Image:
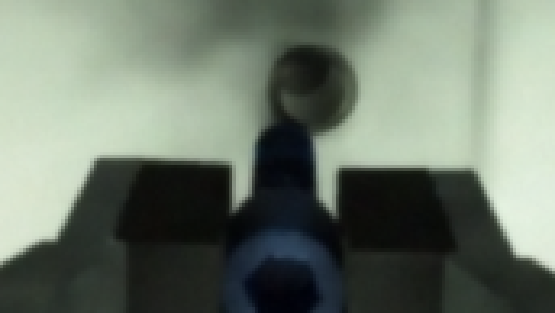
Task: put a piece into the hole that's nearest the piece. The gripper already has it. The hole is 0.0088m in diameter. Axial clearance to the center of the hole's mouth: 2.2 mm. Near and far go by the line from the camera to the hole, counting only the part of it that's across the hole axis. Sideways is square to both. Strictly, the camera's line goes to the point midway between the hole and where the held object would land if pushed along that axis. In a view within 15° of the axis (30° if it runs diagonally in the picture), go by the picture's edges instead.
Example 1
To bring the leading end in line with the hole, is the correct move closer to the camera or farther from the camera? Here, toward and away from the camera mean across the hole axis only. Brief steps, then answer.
Leading end at [284, 150], hole at [313, 93]
Gap along the axis ≈ 2.2 mm
Pushed straight in, it lands at [282, 142]
Its miss has a component of 33.3 px farther from the camera
Scale that way ≈ 7.02 px/mm
Offset = 33.3 / 7.02 = 4.7 mm
=> Closer
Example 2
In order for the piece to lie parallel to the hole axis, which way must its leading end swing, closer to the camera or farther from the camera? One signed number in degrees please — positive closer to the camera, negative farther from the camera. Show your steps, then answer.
Leading end at [284, 150]
20 mm back along its center line: [281, 240]
If it were straight, that would be at [312, 240]
The difference has a component of 10.5 px closer to the camera
At about 8.77 px/mm, that's 10.5 / 8.77 = 1.2 mm
Its rear end leans asin(1.2 / 20) = 3° that way, so its leading end points farther from the camera
=> 3
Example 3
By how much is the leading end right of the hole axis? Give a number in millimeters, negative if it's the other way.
-6.4
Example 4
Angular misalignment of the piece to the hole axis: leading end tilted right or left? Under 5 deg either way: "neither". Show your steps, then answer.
Leading end at [284, 150]
20 mm back along its center line: [281, 240]
If it were straight, that would be at [312, 240]
The difference has a component of 29.1 px left
At about 9.34 px/mm, that's 29.1 / 9.34 = 3.1 mm
Its rear end leans asin(3.1 / 20) = 9° that way, so its leading end points right
=> Right
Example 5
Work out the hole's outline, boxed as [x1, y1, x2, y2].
[281, 61, 344, 124]
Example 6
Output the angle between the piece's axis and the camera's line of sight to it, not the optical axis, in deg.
26 deg
